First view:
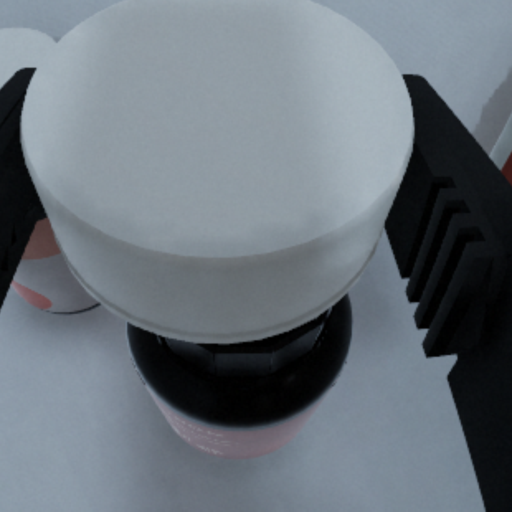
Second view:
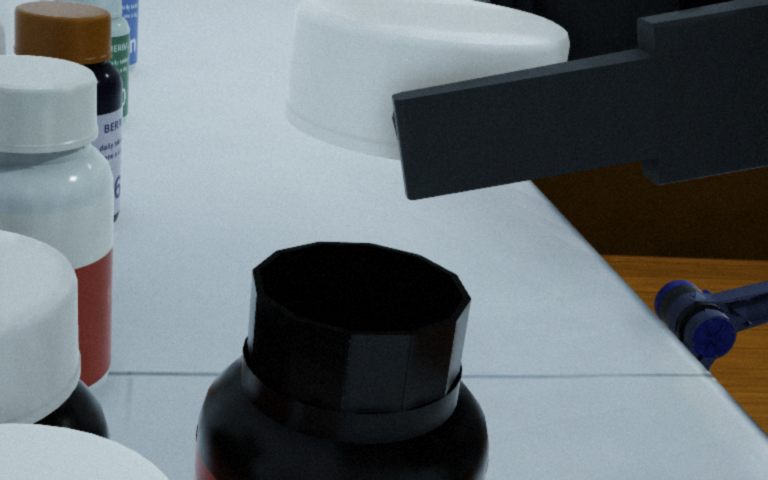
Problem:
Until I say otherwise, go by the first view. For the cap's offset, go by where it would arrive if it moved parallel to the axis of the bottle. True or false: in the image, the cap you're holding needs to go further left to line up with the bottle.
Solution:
False
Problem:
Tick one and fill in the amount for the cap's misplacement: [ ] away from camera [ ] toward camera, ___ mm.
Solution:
Toward camera, 6 mm
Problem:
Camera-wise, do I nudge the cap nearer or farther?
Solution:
farther
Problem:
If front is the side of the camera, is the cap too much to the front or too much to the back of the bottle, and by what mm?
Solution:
Too much to the front, 6 mm.
